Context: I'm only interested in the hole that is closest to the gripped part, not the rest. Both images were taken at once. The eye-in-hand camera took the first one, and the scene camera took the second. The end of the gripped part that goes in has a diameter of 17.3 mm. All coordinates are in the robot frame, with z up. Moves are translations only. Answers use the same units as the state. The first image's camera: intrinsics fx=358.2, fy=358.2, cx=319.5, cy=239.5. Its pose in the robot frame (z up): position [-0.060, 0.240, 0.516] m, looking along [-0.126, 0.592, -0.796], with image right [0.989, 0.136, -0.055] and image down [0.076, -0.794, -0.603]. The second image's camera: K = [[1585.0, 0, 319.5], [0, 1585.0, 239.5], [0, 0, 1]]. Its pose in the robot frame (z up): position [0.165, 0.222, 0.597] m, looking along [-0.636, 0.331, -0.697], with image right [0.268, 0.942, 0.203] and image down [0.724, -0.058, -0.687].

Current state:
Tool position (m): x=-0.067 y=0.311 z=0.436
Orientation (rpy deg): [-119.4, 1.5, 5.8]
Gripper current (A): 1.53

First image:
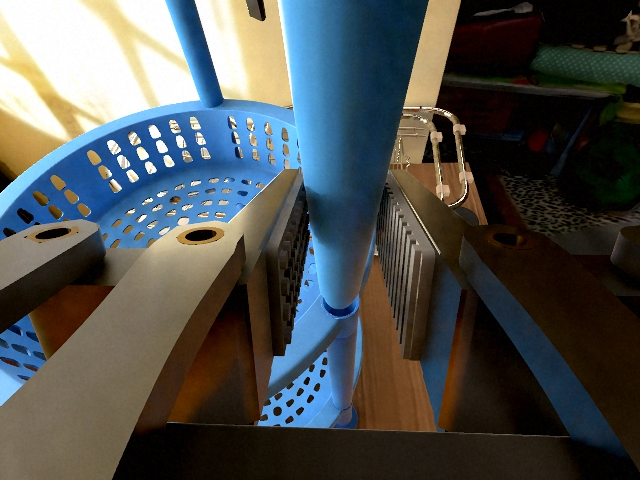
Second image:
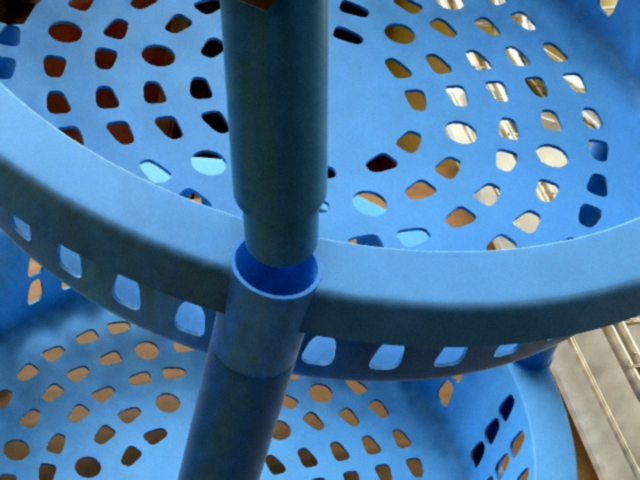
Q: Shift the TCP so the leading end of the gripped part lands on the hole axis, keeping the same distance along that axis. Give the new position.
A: x=-0.067 y=0.311 z=0.436
